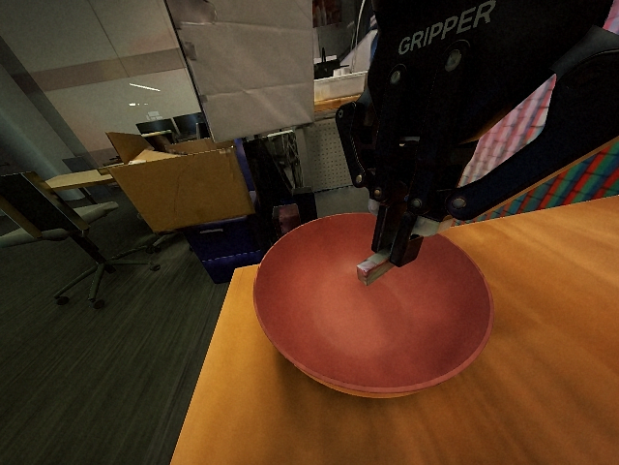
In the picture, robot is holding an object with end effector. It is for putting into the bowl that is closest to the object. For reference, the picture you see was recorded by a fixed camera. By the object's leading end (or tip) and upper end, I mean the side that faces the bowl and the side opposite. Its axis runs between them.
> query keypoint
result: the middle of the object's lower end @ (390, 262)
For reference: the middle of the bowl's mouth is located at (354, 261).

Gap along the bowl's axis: 6.9 mm
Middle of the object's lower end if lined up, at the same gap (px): (354, 255)
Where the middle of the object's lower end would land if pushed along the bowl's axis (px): (389, 269)

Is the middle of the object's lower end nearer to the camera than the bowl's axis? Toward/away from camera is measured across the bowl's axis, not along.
Yes

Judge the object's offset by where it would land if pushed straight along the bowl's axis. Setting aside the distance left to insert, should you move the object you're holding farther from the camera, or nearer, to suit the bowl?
Farther

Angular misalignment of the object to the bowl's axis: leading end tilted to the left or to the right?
Right

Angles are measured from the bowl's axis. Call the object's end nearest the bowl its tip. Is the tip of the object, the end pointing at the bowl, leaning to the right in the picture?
Yes
